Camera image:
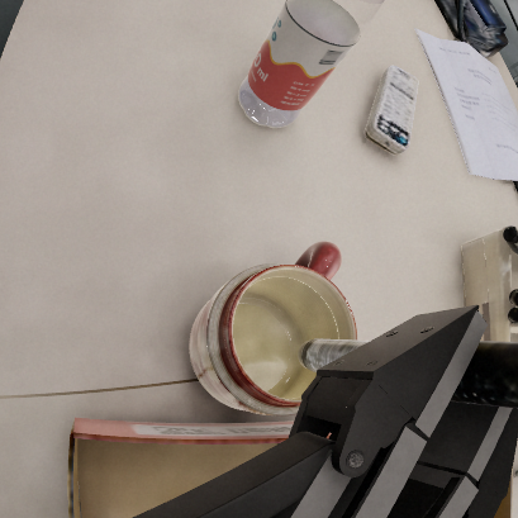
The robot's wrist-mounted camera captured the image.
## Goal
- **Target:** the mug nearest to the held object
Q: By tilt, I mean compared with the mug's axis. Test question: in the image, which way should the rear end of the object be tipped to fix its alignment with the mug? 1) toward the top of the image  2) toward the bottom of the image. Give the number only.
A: 1
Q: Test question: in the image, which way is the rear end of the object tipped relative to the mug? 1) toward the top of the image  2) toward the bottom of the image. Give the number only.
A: 2
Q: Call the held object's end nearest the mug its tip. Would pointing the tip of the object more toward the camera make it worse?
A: No
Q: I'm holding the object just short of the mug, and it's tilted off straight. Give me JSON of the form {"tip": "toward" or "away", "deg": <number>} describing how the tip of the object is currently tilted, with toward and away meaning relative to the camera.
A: {"tip": "away", "deg": 6}
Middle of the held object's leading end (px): (310, 354)
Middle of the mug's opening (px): (297, 333)
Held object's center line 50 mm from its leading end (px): (355, 360)
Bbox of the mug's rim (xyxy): [233, 268, 354, 400]
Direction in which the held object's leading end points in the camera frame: [-0.44, 0.17, 0.88]
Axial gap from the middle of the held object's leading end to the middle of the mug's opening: 2.5 mm
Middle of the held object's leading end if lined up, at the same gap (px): (299, 332)
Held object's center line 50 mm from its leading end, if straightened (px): (361, 342)
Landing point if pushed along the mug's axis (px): (308, 354)
